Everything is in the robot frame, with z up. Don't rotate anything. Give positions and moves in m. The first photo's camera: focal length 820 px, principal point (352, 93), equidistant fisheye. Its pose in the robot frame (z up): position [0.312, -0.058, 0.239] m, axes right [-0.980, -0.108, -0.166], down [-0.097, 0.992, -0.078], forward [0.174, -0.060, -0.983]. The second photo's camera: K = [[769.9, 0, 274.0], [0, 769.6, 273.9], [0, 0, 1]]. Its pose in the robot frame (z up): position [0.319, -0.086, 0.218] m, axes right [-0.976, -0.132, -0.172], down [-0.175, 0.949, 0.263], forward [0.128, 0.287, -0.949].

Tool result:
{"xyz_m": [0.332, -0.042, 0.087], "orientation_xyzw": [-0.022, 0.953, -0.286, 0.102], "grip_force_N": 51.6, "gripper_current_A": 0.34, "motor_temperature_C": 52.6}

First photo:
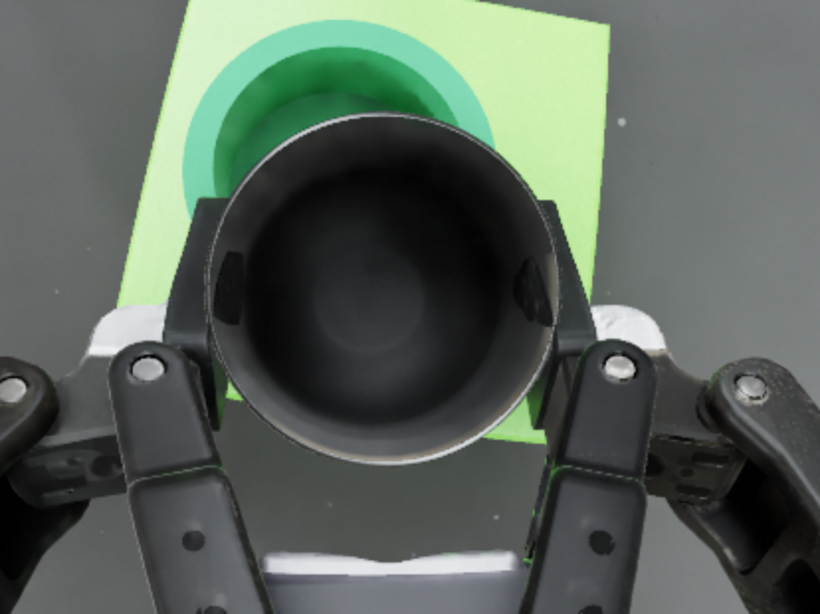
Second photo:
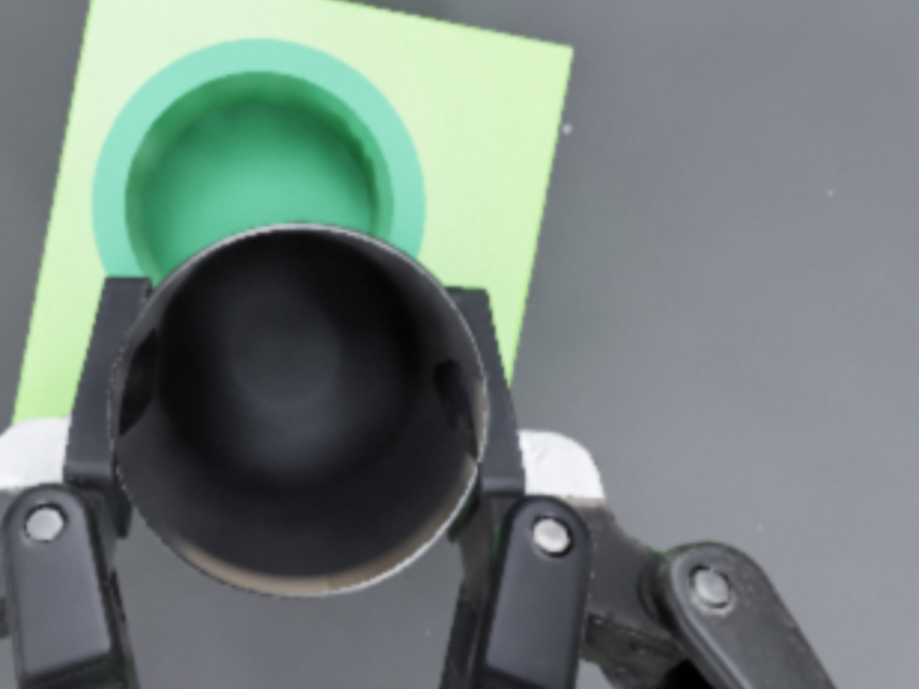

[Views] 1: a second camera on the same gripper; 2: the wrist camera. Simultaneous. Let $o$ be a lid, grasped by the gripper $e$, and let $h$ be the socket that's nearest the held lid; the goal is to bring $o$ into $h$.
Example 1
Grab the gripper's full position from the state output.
[0.332, -0.042, 0.087]
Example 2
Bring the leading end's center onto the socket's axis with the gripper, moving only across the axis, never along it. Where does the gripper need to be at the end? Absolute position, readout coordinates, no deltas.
[0.342, -0.070, 0.081]
